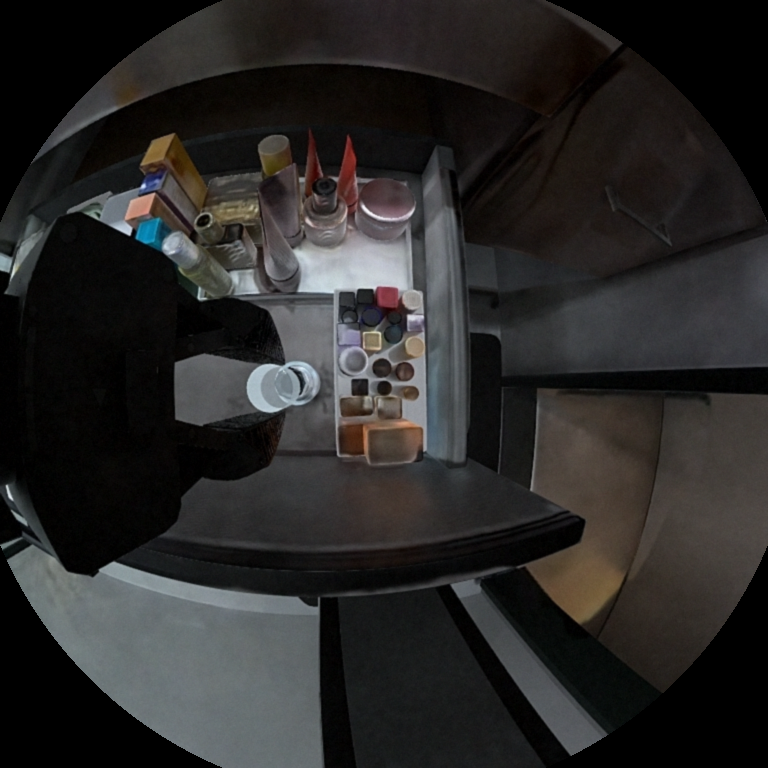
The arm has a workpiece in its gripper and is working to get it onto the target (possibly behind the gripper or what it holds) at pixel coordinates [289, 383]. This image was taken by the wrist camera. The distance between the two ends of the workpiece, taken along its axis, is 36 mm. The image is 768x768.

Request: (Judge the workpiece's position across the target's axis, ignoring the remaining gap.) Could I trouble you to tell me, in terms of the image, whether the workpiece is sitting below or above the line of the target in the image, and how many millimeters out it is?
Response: Below, 3.1 mm

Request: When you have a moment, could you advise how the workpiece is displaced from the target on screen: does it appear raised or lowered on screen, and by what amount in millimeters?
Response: Lowered, 3.1 mm

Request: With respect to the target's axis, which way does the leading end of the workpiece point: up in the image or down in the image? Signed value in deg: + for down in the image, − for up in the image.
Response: 0

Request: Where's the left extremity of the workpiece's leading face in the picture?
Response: (260, 387)

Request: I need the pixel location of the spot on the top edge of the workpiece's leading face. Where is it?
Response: (280, 366)

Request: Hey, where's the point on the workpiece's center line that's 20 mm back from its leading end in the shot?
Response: (274, 387)

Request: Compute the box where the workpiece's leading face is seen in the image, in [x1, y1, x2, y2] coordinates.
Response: [260, 367, 300, 407]

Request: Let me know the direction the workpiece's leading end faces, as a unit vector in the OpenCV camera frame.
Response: [-0.16, 0.00, 0.99]

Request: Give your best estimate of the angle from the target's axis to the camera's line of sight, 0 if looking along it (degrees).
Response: 9

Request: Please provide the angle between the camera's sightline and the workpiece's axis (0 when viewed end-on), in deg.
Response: 12

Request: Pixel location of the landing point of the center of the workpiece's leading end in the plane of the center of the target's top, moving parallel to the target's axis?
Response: (282, 387)
